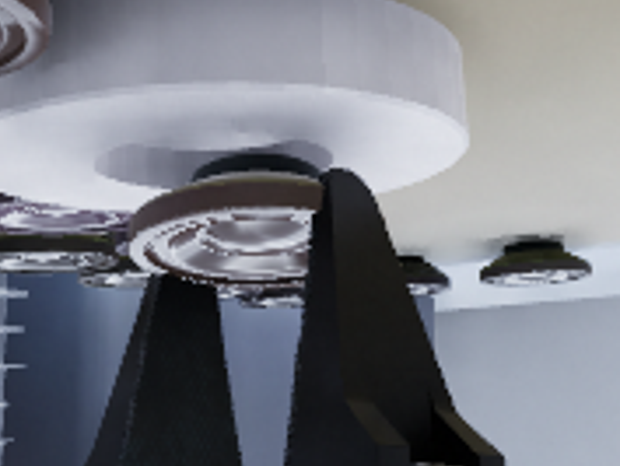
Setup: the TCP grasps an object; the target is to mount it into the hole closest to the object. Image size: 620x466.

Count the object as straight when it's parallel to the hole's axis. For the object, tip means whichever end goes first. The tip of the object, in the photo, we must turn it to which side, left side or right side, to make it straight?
left
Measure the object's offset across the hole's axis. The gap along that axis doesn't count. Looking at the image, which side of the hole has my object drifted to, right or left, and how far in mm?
Right, 5.7 mm
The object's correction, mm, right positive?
-5.7 mm
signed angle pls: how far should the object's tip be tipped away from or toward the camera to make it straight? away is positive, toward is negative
-9°
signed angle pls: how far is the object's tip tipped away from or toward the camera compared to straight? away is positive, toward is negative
+9°
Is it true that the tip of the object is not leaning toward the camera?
Yes
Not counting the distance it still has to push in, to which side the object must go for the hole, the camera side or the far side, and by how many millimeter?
To the far side, 5.8 mm.
